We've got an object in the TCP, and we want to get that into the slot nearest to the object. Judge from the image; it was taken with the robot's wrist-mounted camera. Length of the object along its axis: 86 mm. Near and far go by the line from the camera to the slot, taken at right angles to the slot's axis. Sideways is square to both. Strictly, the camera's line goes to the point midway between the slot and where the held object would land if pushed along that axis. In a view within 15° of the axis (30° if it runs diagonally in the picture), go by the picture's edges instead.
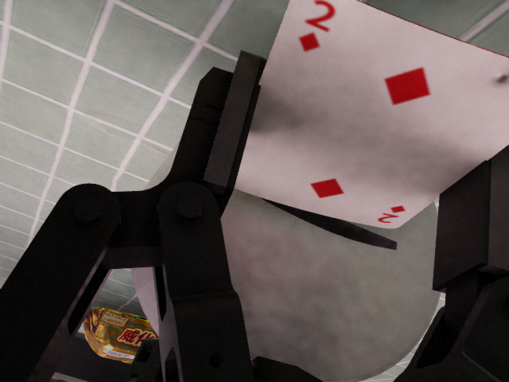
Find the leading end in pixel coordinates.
[309, 209]
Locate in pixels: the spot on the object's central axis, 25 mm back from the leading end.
[335, 175]
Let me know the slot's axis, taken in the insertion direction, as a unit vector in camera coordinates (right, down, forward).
[-0.42, 0.34, 0.84]
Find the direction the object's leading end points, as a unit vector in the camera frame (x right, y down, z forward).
[-0.20, 0.39, 0.90]
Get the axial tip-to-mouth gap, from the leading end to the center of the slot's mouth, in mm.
9
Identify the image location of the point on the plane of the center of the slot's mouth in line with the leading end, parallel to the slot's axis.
[295, 217]
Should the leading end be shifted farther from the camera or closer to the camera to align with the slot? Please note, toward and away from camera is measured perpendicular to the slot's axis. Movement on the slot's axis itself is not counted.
farther
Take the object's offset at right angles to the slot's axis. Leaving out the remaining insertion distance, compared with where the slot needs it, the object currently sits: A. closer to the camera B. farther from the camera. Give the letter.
A
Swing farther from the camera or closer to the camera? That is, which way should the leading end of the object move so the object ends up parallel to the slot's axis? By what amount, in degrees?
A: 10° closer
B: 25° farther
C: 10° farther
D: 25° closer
A
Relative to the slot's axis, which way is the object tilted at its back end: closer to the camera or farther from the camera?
closer
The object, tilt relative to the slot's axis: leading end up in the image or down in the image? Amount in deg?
9° down
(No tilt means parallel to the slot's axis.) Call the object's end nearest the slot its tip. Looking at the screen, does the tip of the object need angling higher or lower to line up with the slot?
Higher
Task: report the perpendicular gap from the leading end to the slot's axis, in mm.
9
